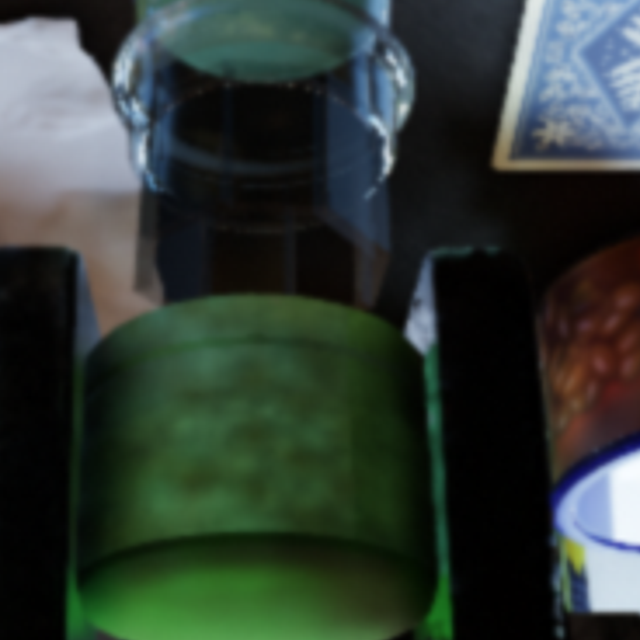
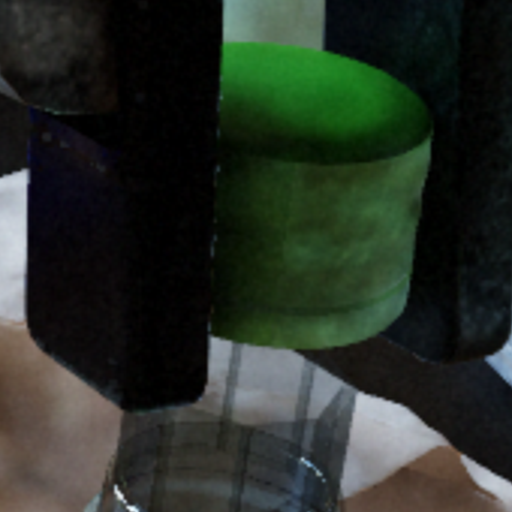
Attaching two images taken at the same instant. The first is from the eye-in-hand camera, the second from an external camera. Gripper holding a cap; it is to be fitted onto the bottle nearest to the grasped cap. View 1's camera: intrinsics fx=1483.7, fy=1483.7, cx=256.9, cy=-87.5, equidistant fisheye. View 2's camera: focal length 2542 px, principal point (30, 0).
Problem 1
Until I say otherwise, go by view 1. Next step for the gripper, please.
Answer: It's lined up and straight, so slide it straight on.
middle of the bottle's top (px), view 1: (259, 274)
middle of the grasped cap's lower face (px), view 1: (255, 383)
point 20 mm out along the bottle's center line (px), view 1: (256, 509)
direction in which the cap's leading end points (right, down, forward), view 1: [0.00, -0.68, 0.73]
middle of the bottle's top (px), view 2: (244, 374)
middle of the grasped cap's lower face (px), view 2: (261, 278)
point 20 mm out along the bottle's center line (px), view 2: (276, 174)
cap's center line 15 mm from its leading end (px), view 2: (284, 125)
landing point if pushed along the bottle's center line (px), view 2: (245, 374)
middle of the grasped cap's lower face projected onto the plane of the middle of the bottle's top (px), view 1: (256, 273)
